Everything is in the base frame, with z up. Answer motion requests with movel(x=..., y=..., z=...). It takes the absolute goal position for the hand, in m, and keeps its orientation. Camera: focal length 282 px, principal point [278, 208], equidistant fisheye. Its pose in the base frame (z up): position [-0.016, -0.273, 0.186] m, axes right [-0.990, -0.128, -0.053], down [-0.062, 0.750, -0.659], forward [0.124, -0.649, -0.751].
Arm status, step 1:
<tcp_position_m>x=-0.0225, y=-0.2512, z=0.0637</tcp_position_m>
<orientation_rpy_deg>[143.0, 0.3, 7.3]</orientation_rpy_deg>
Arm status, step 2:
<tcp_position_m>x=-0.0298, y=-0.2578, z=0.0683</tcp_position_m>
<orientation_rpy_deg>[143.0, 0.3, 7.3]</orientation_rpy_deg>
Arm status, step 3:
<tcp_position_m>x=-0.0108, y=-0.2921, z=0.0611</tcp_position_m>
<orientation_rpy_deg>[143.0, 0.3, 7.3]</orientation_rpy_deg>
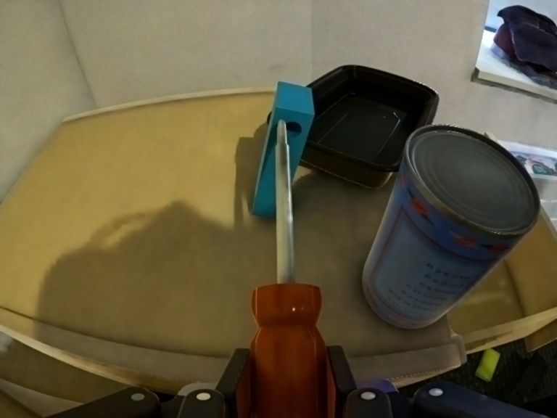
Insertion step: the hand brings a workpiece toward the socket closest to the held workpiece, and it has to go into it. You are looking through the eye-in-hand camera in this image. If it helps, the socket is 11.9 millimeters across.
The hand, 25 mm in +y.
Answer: movel(x=-0.0108, y=-0.2671, z=0.0611)
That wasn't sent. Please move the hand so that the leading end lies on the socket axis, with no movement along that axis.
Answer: movel(x=-0.0171, y=-0.2926, z=0.0514)
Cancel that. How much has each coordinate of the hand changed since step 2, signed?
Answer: x=0.0190, y=-0.0343, z=-0.0072
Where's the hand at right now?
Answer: x=-0.0108, y=-0.2921, z=0.0611
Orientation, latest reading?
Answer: [143.0, 0.3, 7.3]
